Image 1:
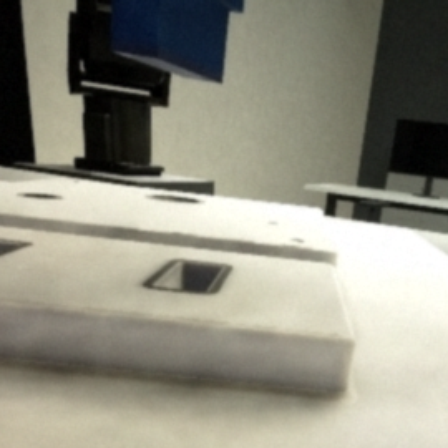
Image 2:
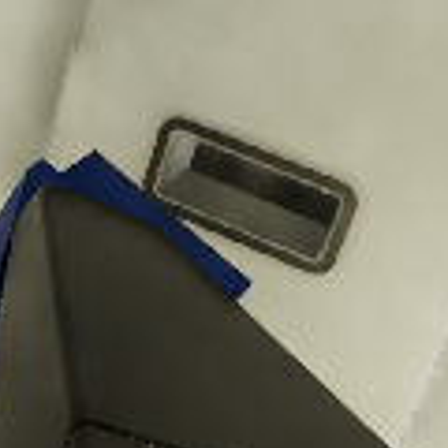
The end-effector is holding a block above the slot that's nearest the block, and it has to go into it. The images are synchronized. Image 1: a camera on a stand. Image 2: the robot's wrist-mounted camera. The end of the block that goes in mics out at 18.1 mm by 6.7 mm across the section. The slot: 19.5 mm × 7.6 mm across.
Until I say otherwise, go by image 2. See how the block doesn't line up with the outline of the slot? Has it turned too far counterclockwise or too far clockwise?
clockwise
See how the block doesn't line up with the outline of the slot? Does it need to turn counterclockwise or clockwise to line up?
counterclockwise
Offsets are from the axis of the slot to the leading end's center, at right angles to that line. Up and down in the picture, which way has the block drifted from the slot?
Up
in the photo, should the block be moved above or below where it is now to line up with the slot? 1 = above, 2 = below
2
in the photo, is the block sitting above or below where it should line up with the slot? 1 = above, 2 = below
1
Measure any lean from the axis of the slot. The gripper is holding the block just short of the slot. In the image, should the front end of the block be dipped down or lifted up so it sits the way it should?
down
